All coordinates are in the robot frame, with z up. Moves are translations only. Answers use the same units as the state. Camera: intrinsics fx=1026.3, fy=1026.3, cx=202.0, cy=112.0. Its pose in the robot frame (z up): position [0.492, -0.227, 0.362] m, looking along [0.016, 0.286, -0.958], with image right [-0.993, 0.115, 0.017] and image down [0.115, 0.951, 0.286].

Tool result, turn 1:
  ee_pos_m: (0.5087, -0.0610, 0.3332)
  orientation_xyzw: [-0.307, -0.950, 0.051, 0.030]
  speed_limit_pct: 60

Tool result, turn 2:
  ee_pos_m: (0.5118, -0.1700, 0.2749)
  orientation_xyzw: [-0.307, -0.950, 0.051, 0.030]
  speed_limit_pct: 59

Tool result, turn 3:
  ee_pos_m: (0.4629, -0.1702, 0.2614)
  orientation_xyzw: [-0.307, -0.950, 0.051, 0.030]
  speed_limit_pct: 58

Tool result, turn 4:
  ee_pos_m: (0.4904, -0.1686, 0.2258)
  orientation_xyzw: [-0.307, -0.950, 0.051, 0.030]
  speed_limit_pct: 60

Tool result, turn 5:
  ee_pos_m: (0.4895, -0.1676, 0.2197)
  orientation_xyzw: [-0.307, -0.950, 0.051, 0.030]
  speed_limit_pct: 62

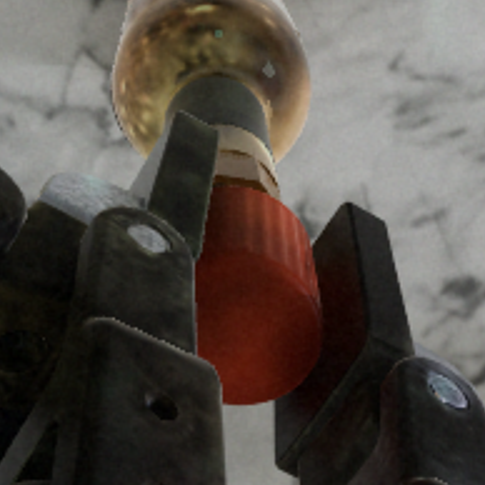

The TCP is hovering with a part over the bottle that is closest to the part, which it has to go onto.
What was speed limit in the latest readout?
62%
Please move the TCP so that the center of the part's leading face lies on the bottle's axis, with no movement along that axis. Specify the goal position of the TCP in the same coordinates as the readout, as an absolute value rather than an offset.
(0.4900, -0.1641, 0.2197)
